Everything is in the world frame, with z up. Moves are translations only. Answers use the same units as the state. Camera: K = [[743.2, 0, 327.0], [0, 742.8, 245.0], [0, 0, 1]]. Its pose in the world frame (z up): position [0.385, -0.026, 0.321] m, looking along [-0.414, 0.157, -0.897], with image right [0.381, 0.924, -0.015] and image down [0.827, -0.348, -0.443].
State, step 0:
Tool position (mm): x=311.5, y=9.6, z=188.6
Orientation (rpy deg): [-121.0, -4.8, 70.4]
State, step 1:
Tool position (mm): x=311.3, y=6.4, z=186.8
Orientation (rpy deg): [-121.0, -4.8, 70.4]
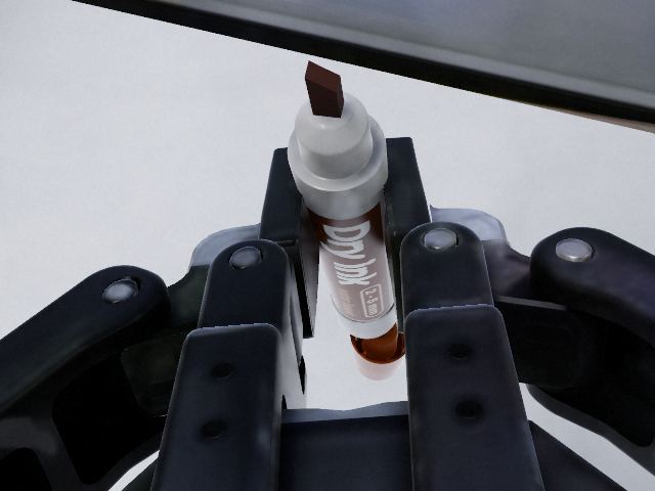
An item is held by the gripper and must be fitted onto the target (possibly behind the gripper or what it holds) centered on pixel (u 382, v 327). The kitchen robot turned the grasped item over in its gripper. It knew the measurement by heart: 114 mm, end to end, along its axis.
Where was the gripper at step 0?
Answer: x=311.5, y=9.6, z=188.6
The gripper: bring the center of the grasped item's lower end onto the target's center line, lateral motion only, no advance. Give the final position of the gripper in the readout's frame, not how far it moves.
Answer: x=317.5, y=8.2, z=186.8
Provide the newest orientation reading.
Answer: [-121.0, -4.8, 70.4]
